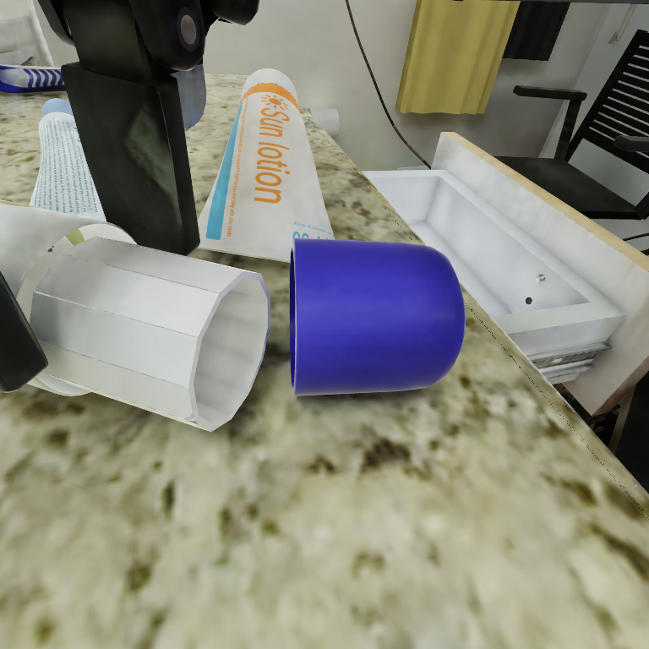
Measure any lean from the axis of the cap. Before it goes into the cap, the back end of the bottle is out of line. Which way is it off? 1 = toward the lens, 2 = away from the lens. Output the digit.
2
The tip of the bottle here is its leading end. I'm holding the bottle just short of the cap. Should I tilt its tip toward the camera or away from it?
Away from the camera.
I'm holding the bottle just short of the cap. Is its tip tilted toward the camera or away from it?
Toward the camera.
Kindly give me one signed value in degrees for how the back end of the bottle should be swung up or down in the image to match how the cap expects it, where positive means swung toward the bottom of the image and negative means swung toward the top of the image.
+14°
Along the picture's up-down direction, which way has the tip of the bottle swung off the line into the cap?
Downward
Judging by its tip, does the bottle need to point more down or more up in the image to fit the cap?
up
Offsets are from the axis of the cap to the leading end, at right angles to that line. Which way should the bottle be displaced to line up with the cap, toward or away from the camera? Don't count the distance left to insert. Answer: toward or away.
away
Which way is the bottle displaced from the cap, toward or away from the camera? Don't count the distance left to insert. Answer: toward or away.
toward
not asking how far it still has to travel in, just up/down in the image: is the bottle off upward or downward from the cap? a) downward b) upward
a
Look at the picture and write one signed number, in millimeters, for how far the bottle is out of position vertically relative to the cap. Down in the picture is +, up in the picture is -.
+7.2 mm
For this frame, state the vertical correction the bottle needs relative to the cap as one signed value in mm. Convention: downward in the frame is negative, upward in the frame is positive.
+7.2 mm
